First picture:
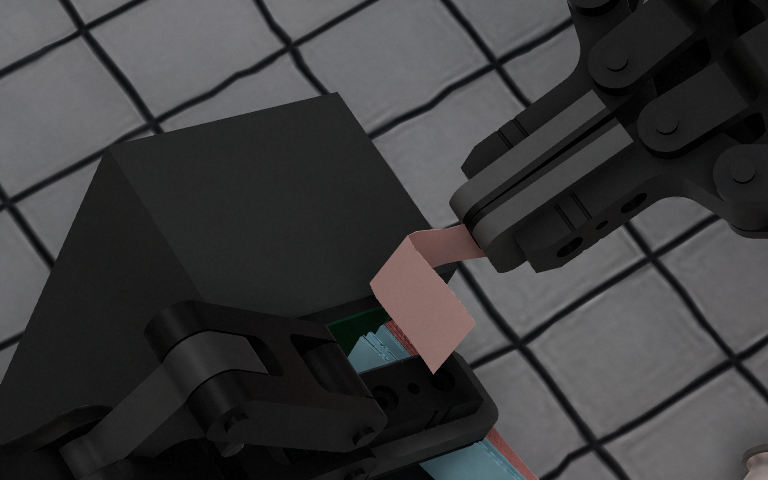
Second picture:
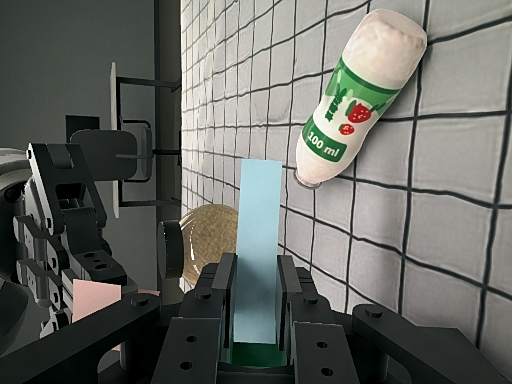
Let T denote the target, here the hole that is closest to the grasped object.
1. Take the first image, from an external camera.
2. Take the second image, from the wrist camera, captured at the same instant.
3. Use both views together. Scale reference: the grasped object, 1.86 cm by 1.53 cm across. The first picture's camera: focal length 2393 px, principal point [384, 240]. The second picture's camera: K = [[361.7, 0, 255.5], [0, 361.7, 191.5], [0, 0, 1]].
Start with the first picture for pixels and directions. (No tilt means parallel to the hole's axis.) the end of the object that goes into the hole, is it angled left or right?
left
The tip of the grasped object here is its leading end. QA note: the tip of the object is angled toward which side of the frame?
Left
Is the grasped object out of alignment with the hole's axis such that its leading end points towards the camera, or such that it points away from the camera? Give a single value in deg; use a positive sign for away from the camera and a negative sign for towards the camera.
-7
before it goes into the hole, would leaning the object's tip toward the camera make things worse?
yes
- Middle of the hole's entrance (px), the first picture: [340, 346]
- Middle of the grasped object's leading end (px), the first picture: [369, 344]
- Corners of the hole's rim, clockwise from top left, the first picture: [322, 326], [396, 303], [357, 365], [285, 389]
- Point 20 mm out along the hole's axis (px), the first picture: [386, 416]
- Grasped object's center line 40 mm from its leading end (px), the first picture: [487, 472]
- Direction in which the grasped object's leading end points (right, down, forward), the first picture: [-0.66, -0.70, 0.27]
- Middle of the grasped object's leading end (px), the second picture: [253, 335]
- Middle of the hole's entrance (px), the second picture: [259, 349]
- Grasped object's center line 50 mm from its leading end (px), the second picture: [259, 219]
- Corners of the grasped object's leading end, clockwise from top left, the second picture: [233, 327], [273, 329], [275, 343], [231, 341]
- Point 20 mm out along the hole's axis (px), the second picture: [262, 305]
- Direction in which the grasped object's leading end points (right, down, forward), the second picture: [-0.05, 1.00, 0.00]
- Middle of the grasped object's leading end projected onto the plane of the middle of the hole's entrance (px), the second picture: [253, 341]
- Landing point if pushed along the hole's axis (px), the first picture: [362, 334]
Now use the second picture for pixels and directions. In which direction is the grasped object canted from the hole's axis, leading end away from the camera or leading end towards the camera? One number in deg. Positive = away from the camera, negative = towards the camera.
-11
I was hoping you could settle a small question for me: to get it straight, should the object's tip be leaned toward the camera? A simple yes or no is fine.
No
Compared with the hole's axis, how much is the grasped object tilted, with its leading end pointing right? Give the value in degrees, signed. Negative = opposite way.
1
